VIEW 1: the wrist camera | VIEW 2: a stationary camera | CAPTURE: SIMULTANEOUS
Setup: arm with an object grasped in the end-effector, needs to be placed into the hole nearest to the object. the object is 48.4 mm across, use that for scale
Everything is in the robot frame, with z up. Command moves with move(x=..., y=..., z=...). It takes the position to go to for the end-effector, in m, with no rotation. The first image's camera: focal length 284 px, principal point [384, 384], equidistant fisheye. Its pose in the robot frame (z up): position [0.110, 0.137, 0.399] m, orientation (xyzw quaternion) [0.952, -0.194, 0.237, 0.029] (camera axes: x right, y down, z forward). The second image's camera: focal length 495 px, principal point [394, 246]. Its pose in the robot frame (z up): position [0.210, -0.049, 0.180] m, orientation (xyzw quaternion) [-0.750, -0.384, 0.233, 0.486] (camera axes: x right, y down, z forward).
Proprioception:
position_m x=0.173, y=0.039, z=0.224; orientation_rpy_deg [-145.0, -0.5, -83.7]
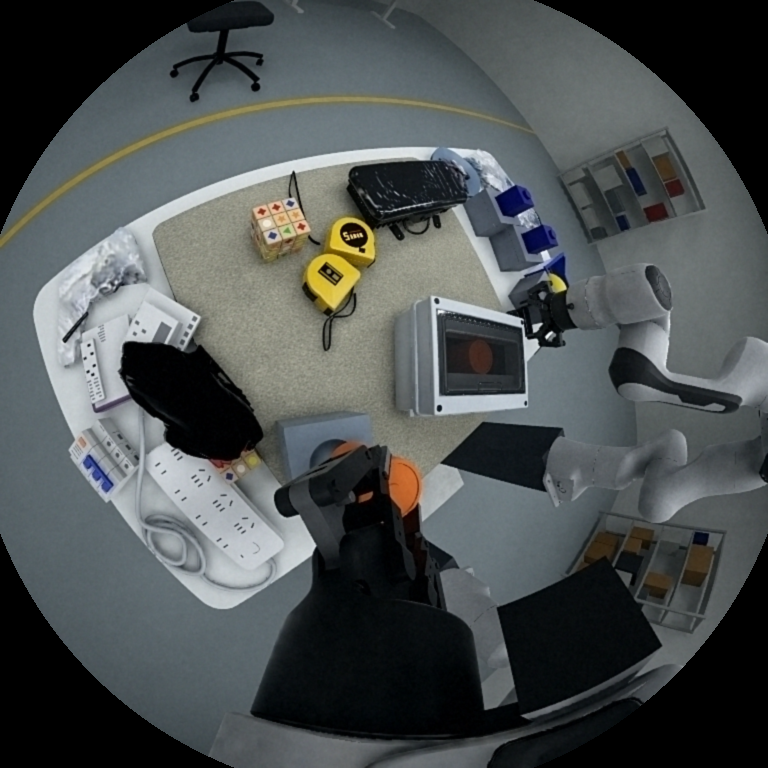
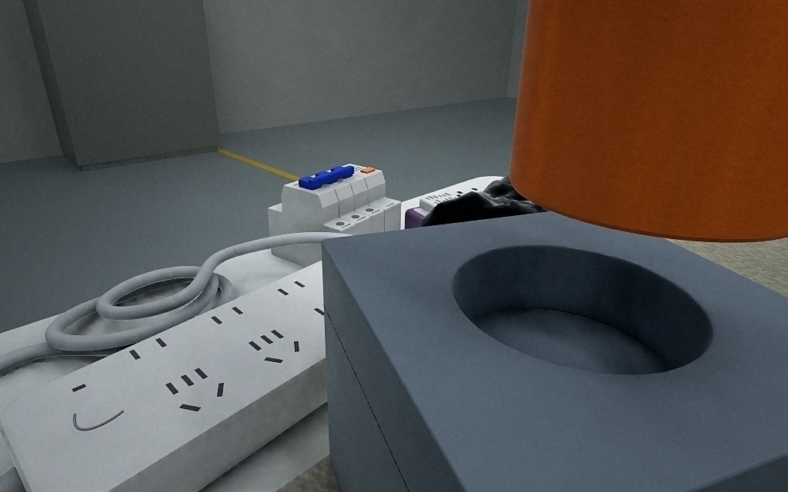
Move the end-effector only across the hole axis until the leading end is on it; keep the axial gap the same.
move(x=0.163, y=0.040, z=0.224)
